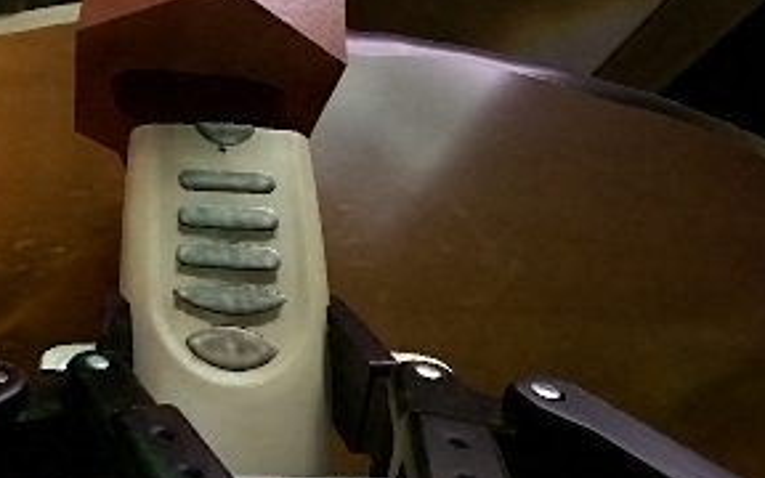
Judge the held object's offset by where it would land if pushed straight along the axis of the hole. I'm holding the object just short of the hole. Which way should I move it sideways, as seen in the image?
Left.
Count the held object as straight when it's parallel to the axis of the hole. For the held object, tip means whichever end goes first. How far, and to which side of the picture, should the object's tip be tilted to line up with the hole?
4.7° to the right
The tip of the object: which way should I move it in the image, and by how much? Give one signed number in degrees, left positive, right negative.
-4.7°
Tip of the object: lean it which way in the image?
Right
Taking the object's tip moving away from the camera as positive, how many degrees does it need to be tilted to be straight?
3.7°
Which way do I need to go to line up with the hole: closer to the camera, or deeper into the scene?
Deeper into the scene.
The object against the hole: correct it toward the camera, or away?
away
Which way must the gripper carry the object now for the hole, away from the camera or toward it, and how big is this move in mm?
Away from the camera, 5.2 mm.
